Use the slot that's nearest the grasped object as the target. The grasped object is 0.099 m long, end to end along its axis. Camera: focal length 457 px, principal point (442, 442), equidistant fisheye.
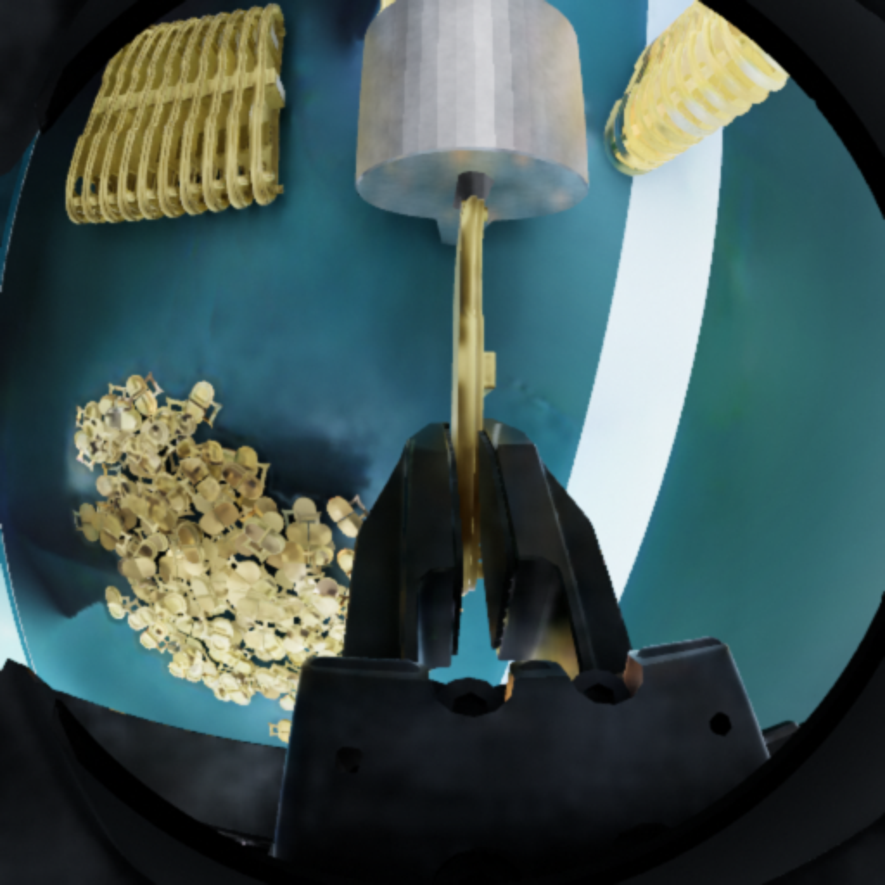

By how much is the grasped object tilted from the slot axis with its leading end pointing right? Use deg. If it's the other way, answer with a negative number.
0
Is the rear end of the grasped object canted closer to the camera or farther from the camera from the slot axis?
Closer
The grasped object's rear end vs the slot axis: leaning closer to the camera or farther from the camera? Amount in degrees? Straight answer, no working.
13 deg closer
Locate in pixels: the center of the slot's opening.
(472, 193)
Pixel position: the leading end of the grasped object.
(471, 206)
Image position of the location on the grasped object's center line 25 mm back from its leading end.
(471, 292)
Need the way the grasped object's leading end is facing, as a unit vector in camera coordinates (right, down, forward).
[0.02, -1.00, 0.00]
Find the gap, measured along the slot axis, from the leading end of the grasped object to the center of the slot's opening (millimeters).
4
